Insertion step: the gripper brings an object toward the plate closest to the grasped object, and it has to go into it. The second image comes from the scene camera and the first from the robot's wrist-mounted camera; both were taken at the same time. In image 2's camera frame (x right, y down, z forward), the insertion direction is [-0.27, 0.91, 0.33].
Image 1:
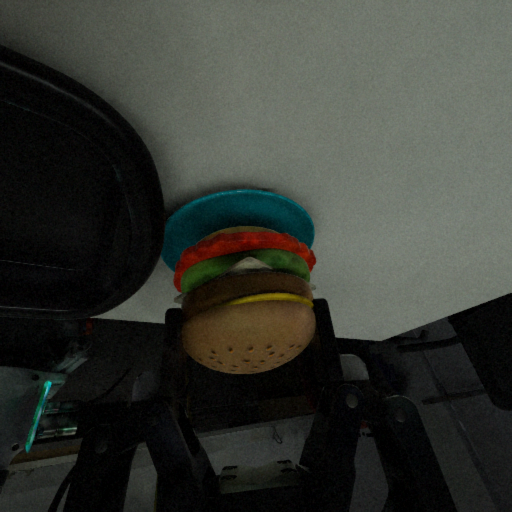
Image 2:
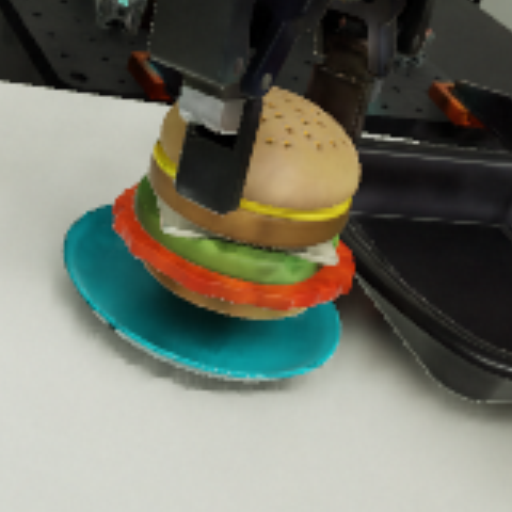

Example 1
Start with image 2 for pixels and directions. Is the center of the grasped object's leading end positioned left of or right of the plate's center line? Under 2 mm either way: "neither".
right

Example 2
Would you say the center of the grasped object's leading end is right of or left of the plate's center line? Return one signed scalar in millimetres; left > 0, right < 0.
-6.1

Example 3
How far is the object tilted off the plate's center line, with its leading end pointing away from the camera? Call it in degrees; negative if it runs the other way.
-3

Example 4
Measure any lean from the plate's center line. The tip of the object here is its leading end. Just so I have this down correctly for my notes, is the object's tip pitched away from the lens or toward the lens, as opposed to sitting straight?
Toward

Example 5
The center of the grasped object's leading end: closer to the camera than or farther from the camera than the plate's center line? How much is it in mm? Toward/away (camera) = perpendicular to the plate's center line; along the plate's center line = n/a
2.0 mm closer

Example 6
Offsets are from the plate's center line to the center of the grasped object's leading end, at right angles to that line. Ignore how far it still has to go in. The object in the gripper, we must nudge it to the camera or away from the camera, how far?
Away from the camera, 2.0 mm.
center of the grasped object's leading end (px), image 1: x=238, y=255
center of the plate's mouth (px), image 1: x=239, y=250
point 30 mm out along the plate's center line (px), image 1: x=244, y=291
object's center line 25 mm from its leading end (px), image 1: x=242, y=293
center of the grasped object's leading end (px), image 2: x=225, y=270
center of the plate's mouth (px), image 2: x=202, y=281
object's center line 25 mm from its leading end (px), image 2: x=243, y=206
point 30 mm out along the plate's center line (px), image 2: x=229, y=208
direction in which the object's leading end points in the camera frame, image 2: [-0.22, 0.94, 0.27]
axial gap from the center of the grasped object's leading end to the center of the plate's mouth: 8.1 mm
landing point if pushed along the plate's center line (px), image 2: x=218, y=290
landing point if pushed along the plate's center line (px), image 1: x=237, y=244

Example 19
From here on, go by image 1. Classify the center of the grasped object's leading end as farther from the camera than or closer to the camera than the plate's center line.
closer

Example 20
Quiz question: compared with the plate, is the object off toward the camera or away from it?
Toward it
